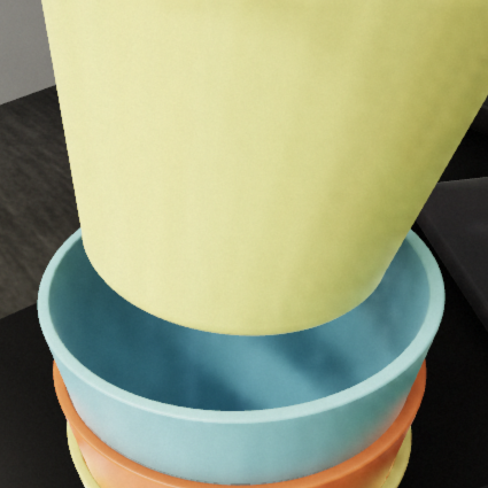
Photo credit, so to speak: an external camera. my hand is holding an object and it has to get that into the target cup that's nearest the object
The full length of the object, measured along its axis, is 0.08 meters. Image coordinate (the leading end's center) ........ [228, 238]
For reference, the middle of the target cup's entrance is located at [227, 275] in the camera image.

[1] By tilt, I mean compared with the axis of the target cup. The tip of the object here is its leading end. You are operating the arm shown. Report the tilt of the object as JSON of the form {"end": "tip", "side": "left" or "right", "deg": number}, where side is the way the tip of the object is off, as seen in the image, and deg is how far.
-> {"end": "tip", "side": "left", "deg": 8}
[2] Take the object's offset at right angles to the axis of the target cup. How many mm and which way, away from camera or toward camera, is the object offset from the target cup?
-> 3.1 mm away from the camera.
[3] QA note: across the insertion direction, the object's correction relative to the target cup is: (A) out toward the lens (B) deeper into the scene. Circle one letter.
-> A
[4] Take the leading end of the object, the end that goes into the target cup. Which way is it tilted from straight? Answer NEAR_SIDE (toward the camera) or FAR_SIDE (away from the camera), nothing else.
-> FAR_SIDE
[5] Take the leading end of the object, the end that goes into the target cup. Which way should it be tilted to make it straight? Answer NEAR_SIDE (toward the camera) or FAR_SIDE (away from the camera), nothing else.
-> NEAR_SIDE
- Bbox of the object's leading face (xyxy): [84, 161, 381, 340]
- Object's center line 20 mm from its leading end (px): [243, 148]
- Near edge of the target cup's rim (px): [228, 411]
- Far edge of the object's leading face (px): [228, 161]
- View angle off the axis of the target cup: 53°
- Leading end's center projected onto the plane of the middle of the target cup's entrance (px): [228, 265]
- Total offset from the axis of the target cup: 3.1 mm
